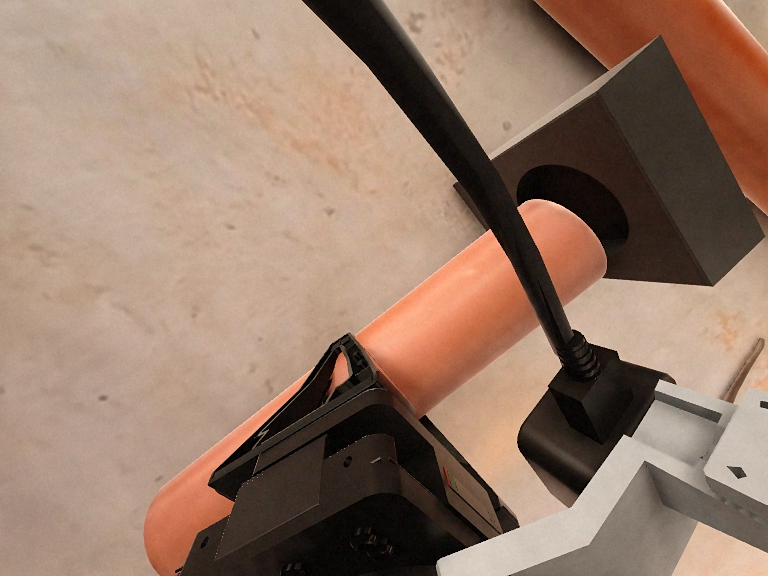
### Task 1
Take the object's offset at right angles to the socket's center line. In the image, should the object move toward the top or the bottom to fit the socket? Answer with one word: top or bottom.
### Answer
top
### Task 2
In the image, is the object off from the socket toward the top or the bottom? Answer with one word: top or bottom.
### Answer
bottom
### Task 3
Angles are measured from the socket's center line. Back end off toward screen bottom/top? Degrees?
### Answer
Toward screen top, 4°
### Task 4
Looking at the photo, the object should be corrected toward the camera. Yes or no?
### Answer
Yes
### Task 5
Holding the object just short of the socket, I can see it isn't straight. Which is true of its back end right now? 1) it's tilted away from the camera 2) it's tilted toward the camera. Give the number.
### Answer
1
